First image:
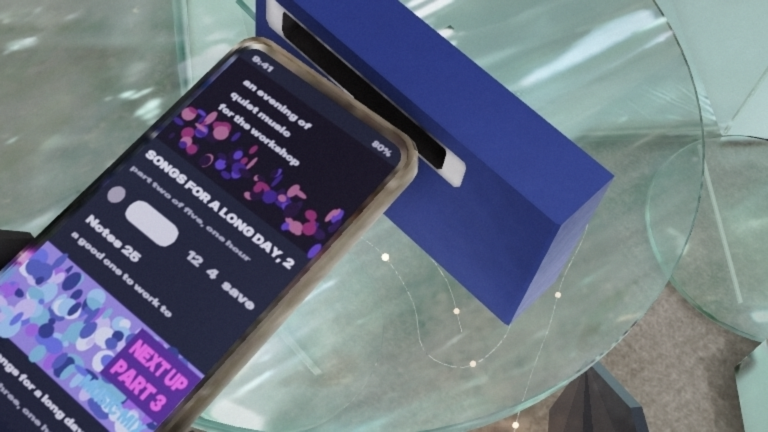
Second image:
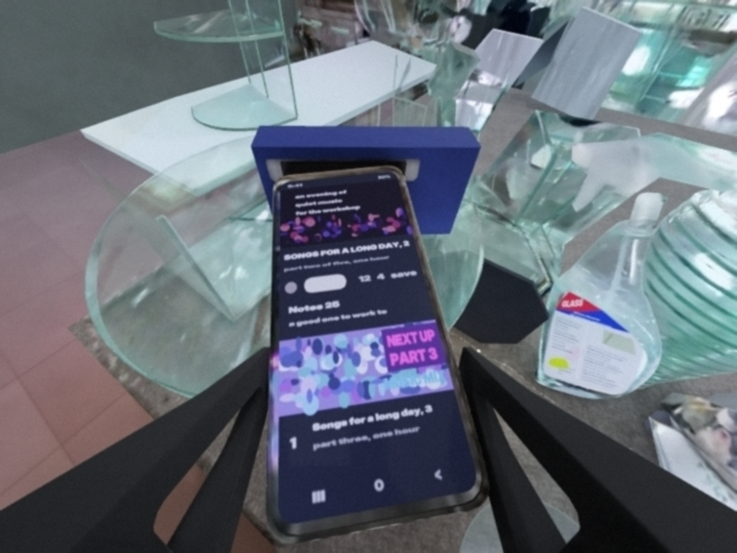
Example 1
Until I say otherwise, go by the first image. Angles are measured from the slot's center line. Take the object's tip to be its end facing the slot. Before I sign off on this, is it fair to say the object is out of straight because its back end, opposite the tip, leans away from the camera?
Yes

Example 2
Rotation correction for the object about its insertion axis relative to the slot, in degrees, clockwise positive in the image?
+2

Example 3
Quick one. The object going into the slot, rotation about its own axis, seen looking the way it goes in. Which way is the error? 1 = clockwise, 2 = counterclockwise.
2

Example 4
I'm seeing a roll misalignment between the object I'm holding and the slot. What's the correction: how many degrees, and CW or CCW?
2° CW

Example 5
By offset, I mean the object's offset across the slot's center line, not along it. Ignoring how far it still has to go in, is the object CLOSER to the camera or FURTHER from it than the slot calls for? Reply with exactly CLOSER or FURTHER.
FURTHER

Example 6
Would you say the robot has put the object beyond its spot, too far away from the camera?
Yes

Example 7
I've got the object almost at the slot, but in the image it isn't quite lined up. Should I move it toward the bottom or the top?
bottom

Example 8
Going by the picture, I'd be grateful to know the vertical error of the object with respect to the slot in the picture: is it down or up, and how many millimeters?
Up, 3 mm

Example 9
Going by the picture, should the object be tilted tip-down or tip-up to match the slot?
tip-down

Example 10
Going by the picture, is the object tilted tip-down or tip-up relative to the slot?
tip-up
